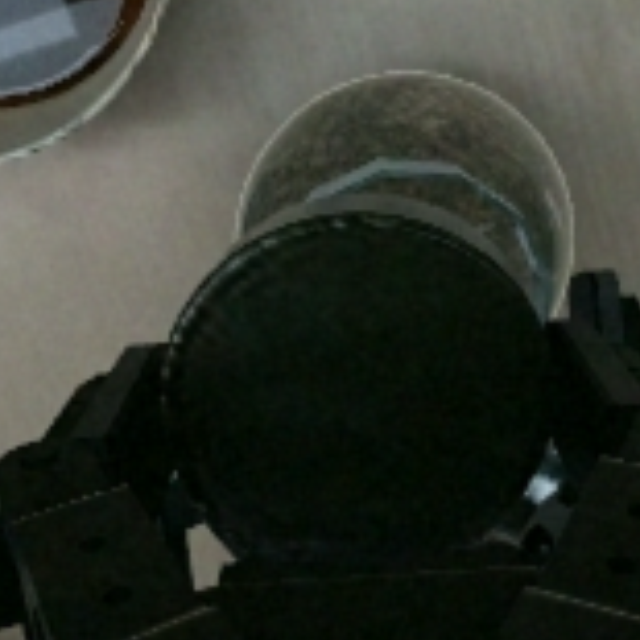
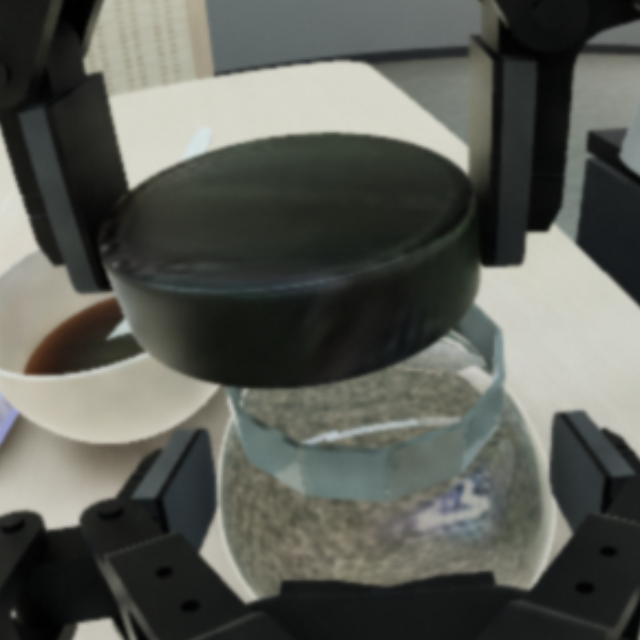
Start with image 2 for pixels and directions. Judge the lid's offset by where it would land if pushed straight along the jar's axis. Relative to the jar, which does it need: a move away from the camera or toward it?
away
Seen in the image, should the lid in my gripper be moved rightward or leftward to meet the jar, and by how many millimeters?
Rightward, 10.7 mm
